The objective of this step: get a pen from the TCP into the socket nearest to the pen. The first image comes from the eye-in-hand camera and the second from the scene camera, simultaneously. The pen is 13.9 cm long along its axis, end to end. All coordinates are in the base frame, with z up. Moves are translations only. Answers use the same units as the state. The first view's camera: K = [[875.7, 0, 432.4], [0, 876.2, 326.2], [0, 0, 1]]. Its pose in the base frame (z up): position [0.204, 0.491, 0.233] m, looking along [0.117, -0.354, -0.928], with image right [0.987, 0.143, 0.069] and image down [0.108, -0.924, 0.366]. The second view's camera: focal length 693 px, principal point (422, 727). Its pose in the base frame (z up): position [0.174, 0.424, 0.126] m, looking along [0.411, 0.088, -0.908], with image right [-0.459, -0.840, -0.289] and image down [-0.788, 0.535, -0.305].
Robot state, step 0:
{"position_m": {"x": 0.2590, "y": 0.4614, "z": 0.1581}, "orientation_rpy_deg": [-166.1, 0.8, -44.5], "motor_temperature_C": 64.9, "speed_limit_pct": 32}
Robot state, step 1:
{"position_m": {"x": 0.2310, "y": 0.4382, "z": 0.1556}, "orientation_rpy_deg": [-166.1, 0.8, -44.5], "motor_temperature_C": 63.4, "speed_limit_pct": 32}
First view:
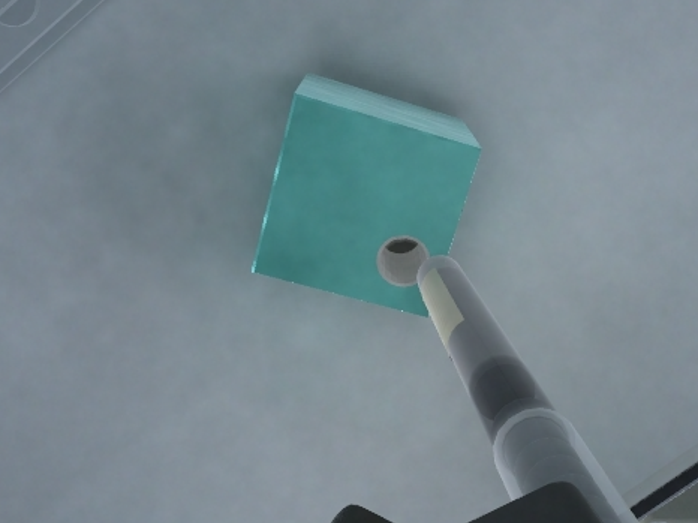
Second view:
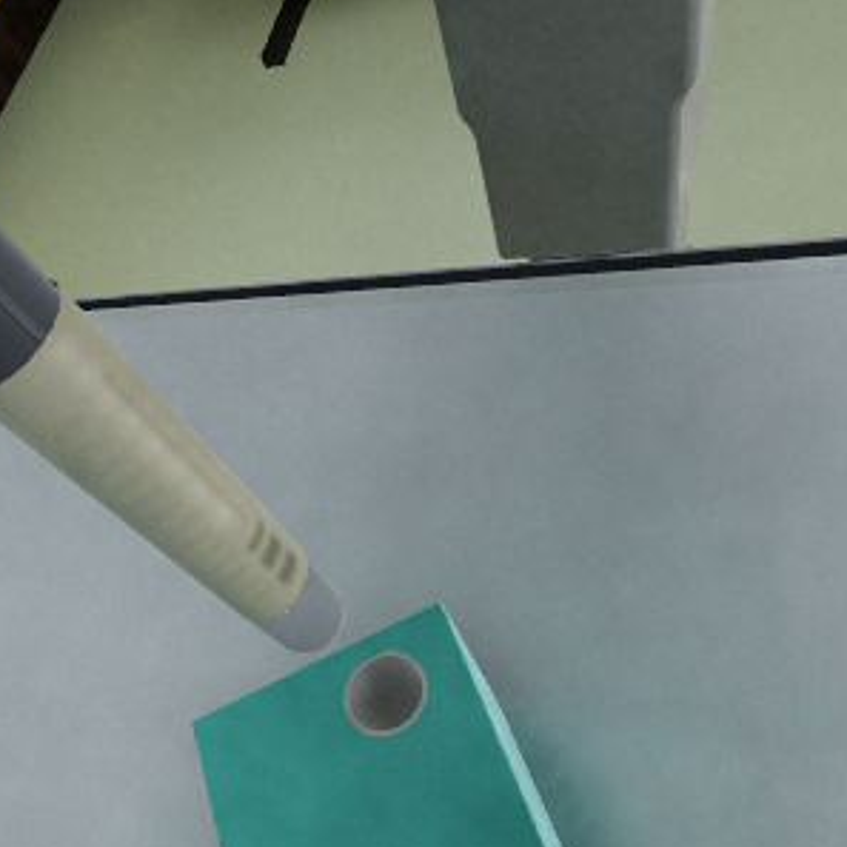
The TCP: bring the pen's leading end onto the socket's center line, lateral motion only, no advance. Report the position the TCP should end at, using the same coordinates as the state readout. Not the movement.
{"x": 0.2244, "y": 0.4365, "z": 0.1556}
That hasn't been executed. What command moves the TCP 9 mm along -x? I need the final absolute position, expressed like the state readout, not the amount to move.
{"x": 0.2220, "y": 0.4382, "z": 0.1556}
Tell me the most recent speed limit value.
32%
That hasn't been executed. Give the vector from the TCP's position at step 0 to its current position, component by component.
{"x": -0.0280, "y": -0.0232, "z": -0.0025}
